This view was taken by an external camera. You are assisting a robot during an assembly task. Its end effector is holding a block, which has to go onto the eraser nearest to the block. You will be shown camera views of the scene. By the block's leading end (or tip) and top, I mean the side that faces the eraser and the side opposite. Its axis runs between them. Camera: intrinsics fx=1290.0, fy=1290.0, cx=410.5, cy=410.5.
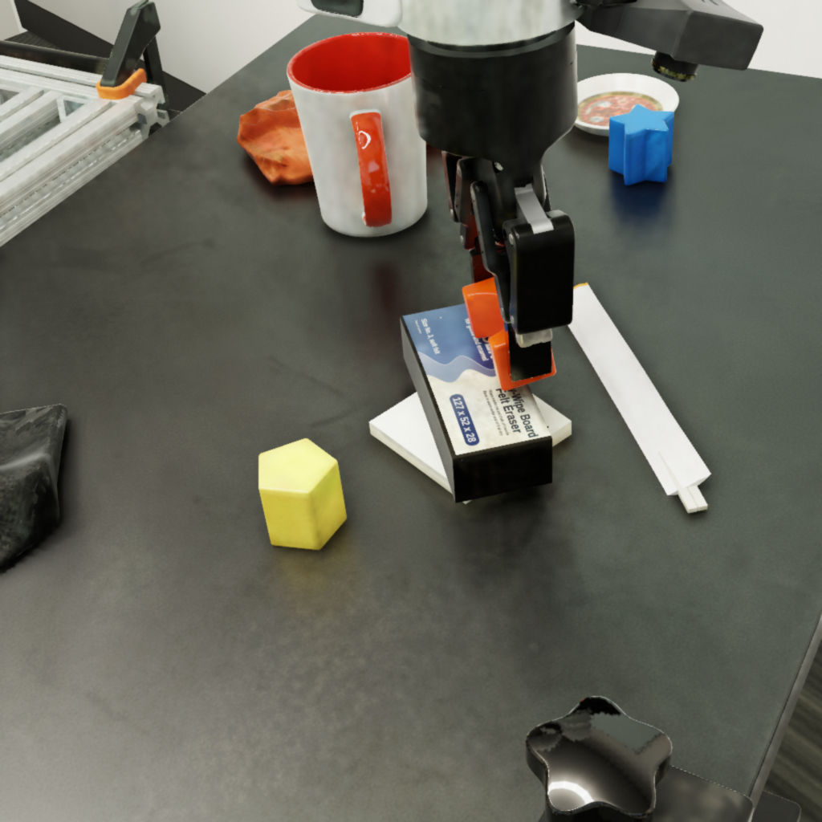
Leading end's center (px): [512, 352]
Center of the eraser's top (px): [472, 373]
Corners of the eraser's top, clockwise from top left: [400, 315], [488, 298], [555, 439], [453, 460]
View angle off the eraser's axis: 52°
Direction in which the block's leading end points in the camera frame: [0.22, 0.75, 0.62]
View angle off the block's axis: 53°
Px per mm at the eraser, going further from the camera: 1.2
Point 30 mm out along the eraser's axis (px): [469, 327]
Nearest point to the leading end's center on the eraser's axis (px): [472, 365]
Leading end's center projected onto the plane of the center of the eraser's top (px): [513, 360]

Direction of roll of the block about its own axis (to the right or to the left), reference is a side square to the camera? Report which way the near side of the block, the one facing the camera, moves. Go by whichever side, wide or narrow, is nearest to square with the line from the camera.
Right

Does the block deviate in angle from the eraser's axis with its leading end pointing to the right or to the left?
Right

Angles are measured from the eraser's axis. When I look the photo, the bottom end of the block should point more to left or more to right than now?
left

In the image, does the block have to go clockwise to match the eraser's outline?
Yes.

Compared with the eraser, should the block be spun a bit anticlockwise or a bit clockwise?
clockwise

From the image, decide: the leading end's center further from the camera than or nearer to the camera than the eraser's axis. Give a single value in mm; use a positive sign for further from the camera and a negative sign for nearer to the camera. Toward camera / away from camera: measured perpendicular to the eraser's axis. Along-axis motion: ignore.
9
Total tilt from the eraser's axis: 8°
